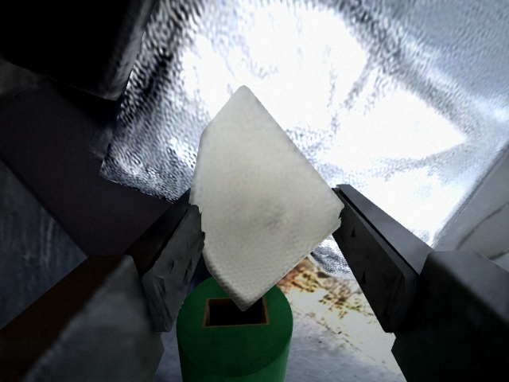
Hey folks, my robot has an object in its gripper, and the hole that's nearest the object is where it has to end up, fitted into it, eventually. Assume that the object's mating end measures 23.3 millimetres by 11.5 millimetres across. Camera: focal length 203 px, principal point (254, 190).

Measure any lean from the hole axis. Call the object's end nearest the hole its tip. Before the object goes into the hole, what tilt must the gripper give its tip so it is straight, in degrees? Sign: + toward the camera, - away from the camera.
+3°

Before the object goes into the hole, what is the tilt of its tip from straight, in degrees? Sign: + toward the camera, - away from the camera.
-3°

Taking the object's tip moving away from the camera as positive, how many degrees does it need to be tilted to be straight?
-3°

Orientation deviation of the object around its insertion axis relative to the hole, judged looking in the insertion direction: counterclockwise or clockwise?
clockwise

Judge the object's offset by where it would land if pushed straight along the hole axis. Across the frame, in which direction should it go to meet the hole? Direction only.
left

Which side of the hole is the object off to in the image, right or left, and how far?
Right, 3.3 mm

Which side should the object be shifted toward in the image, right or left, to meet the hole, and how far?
Left, 3.3 mm
